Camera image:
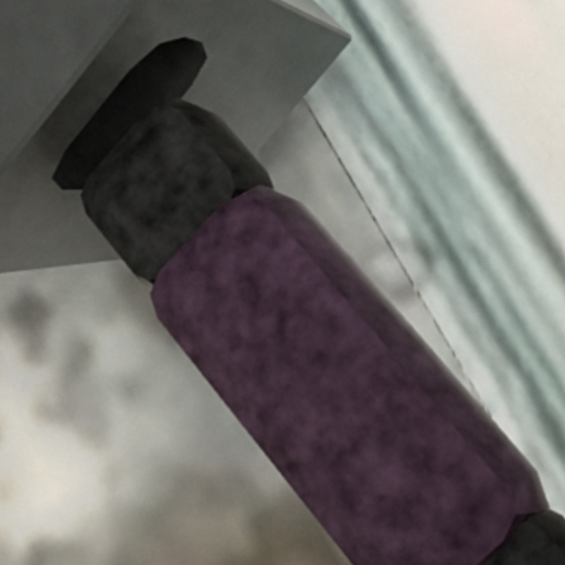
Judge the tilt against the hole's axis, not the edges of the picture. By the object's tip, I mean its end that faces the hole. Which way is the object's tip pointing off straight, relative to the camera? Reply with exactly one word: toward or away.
away
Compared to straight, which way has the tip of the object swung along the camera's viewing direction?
Away from the camera
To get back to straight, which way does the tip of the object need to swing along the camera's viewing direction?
Toward the camera
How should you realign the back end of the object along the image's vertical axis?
Tilt it up
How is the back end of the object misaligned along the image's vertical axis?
Tilted down
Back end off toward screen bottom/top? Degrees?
Toward screen bottom, 6°
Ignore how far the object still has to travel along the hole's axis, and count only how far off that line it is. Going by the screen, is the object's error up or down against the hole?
The error is down on the screen.
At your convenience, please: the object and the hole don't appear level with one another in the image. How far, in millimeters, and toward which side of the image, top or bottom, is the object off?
Toward the bottom, 2.0 mm
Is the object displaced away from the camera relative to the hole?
Yes
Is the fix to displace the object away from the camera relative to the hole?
No
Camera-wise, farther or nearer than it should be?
Farther
